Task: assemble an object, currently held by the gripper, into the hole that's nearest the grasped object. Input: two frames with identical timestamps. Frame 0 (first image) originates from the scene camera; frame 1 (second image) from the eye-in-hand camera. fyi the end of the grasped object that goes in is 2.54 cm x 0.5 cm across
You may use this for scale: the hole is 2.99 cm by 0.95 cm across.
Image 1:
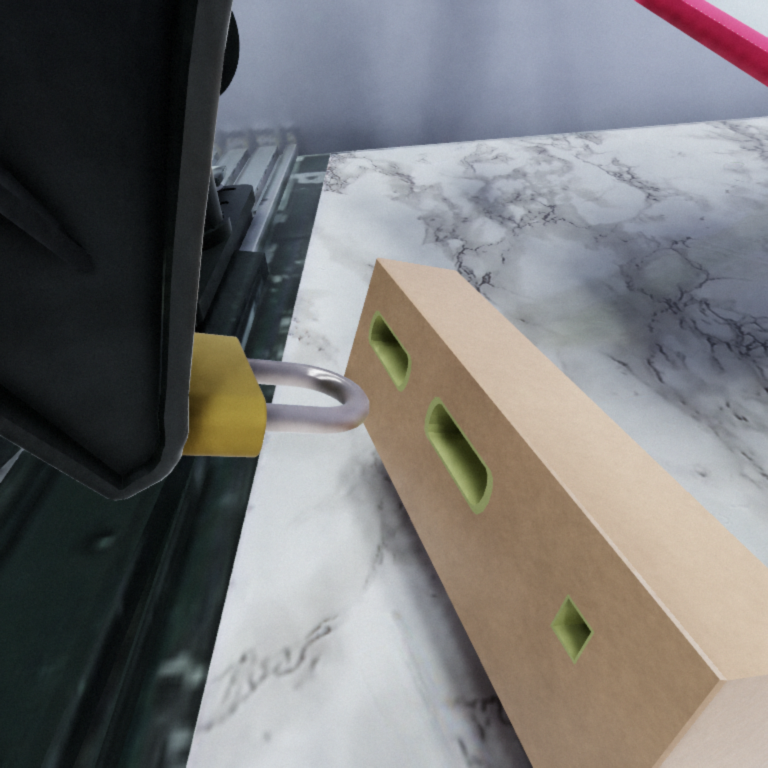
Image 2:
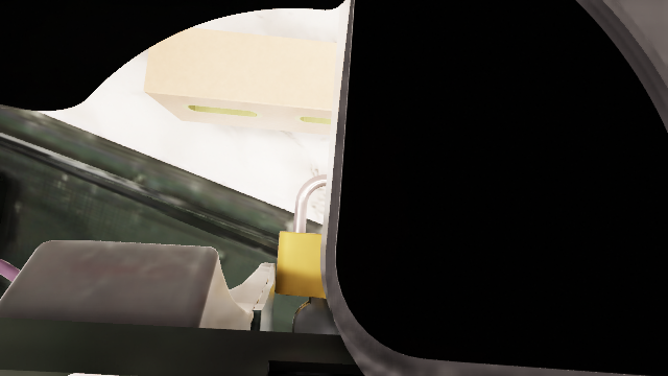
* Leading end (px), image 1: [366, 400]
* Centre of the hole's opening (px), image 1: [455, 451]
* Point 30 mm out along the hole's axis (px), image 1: [328, 446]
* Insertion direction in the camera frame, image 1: [0.91, 0.08, 0.40]
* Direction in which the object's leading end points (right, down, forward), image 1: [0.91, 0.08, 0.42]
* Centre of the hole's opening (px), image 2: [333, 122]
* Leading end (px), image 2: [328, 174]
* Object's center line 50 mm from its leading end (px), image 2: [319, 299]
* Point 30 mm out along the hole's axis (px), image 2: [327, 189]
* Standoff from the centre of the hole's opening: 25 mm
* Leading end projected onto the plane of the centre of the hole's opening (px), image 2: [333, 115]
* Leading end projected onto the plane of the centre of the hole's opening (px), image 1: [471, 407]

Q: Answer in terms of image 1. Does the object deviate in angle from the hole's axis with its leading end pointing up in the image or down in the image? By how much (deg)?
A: Up, 0.1°

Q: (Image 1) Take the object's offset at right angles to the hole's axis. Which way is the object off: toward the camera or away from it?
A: Toward the camera, 6 mm.

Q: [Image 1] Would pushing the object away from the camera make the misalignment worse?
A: No

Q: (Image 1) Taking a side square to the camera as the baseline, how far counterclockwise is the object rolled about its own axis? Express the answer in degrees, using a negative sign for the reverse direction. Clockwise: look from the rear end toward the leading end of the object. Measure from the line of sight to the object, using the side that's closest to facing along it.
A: -24.5

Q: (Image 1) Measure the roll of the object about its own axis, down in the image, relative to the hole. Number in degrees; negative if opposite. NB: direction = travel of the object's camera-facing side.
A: -6.5

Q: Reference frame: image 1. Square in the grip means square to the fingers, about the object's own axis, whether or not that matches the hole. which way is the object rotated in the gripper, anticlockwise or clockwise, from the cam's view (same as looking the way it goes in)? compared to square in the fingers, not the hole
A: anticlockwise

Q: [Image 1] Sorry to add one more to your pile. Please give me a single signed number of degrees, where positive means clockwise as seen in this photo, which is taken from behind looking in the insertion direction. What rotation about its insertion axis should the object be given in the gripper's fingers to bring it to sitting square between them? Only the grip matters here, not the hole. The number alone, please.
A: 7.1
